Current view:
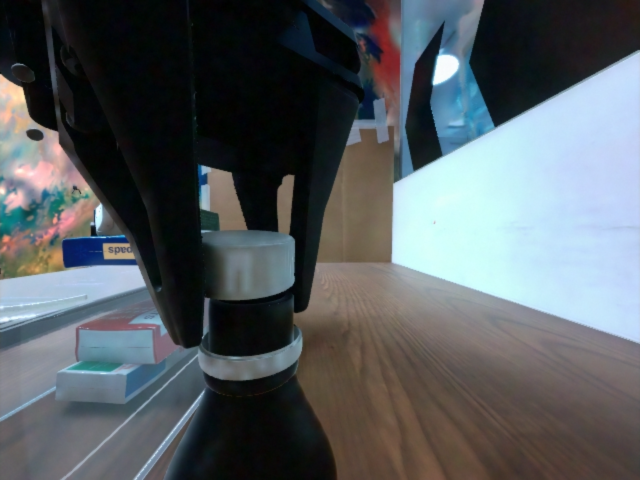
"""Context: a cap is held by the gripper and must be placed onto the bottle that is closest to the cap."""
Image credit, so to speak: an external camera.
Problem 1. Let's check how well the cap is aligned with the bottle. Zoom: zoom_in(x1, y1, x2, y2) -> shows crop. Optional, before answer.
zoom_in(150, 200, 310, 360)
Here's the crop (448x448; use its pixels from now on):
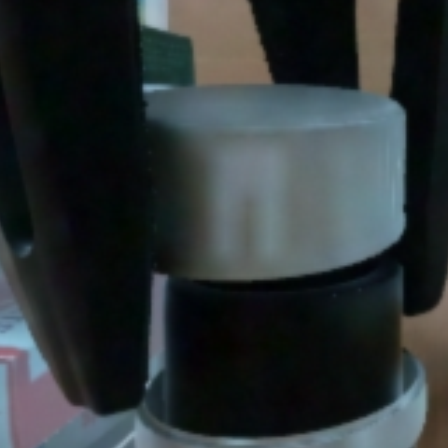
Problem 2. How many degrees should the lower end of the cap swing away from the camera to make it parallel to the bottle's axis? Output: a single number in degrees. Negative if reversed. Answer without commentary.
-8
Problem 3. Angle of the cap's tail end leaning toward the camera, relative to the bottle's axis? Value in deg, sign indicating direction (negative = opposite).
8
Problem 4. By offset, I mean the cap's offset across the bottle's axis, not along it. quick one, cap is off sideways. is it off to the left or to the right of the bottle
to the left
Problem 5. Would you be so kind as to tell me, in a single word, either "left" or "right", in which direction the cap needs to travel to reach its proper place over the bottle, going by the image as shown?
right
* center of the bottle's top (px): (287,266)
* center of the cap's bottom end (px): (263,225)
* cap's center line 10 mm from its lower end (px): (263,135)
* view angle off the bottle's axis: 76°
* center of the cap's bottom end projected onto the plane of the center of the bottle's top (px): (264,265)
